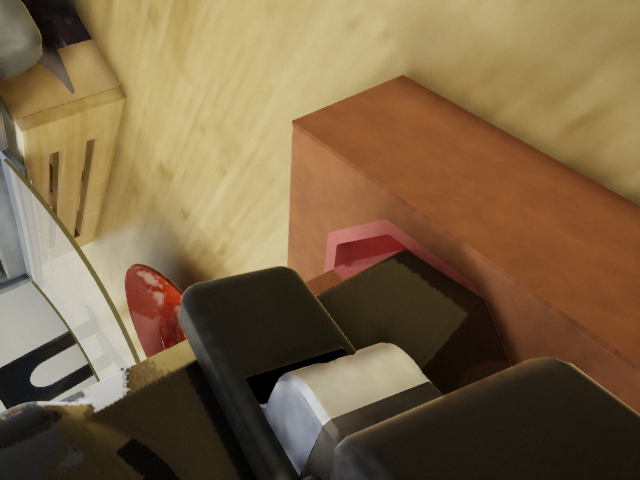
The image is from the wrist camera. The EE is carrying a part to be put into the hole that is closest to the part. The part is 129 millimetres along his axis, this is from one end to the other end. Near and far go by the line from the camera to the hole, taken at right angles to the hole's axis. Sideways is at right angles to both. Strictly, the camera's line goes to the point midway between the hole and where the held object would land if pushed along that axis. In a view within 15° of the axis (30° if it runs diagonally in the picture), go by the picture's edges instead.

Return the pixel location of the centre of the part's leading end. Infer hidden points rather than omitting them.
x=413, y=348

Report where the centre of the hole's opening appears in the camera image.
x=404, y=334

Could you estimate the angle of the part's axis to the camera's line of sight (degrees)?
46°

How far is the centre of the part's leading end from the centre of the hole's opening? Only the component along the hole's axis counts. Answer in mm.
8 mm

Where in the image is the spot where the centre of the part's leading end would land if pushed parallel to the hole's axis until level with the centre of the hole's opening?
x=434, y=331

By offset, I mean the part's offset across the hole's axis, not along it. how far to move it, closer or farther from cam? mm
farther, 12 mm

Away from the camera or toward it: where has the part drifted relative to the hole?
Toward it

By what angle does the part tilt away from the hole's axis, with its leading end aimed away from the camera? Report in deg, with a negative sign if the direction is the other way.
12
